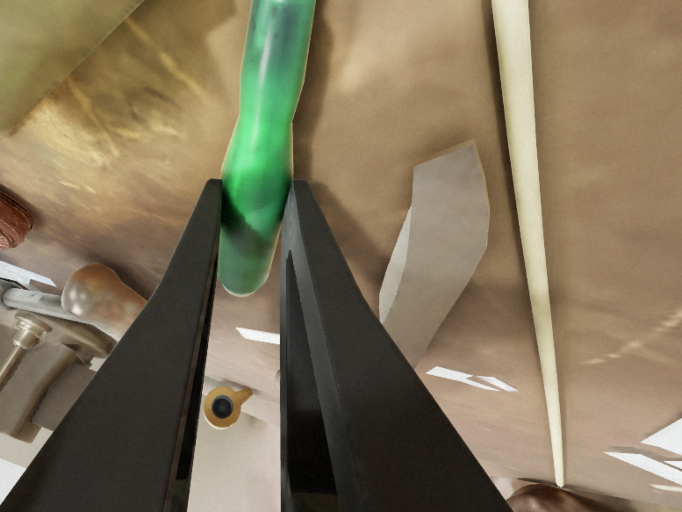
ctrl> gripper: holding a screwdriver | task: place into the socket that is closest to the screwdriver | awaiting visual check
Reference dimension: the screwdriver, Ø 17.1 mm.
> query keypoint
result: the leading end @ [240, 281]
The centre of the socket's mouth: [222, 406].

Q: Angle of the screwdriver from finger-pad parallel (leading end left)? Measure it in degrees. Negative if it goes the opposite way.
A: 1

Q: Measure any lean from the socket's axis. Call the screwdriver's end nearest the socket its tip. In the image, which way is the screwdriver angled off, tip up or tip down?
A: Tip down

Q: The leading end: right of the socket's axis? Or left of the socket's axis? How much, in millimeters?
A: 2.7 mm left

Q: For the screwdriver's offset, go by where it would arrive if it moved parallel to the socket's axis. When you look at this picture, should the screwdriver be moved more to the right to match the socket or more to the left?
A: right

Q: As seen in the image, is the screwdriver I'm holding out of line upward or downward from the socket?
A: upward

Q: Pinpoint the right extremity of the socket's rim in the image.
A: [232, 406]

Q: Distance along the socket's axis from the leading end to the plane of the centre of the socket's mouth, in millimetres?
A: Can't tell exactly when looking along the axis: about 252 to 290 mm. A look from the side would help.

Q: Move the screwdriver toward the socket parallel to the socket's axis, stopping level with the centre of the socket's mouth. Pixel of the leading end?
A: [219, 397]
